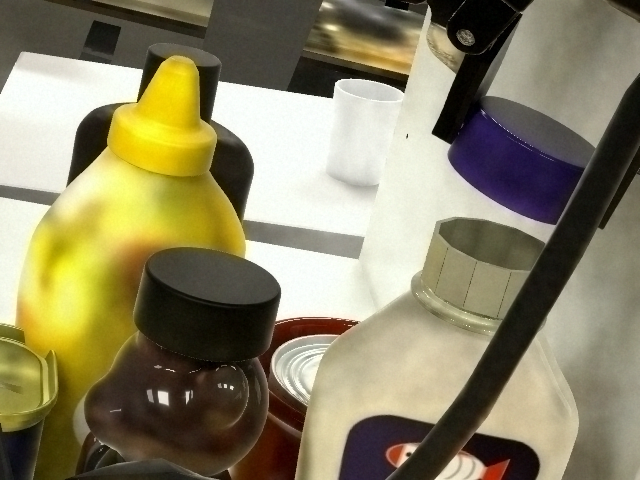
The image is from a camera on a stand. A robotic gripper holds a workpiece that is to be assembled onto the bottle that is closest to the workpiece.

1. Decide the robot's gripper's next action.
Tilt the workpiece's top 11 deg to the left, pivoting on its leading end. Move the workpiece 4 mm toward the viewer. Then slide it straight on.
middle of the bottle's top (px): [496, 243]
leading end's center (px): [513, 187]
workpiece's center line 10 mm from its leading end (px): [530, 156]
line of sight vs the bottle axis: 71 deg
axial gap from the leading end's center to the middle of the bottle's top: 16 mm
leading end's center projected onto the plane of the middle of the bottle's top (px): [497, 238]
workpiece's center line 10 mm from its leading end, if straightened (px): [523, 153]
